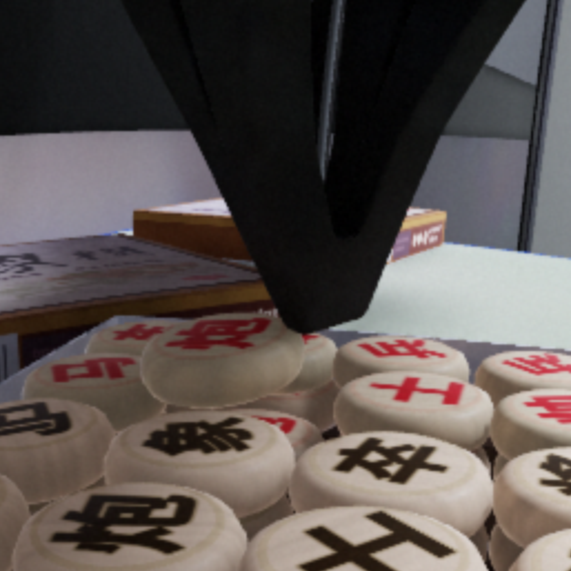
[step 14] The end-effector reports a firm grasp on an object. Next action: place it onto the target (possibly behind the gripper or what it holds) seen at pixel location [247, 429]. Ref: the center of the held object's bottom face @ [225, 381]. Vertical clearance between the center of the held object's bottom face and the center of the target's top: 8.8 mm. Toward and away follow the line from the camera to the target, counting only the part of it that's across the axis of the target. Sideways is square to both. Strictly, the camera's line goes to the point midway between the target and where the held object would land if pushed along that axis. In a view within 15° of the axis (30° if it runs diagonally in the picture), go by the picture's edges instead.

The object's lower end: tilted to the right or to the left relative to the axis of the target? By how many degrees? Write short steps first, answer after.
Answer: Lower end at [225, 381]
10 mm back along its center line: [218, 321]
If it were straight, that would be at [225, 320]
The difference has a component of 7.5 px to the left
At about 6.24 px/mm, that's 7.5 / 6.24 = 1.2 mm
Its top leans asin(1.2 / 10) = 7° that way, so its lower end points to the right
Final answer: Right, 7 degrees
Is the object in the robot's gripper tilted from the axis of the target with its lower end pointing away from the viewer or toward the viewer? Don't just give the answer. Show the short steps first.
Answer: Lower end at [225, 381]
10 mm back along its center line: [218, 321]
If it were straight, that would be at [225, 320]
The difference has a component of 1.1 px toward the viewer
At about 1.43 px/mm, that's 1.1 / 1.43 = 0.8 mm
Its top leans asin(0.8 / 10) = 5° that way, so its lower end points away from the viewer
Final answer: Away
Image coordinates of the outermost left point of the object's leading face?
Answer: [149, 391]
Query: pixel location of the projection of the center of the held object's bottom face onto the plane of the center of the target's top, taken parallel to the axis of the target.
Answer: [225, 433]
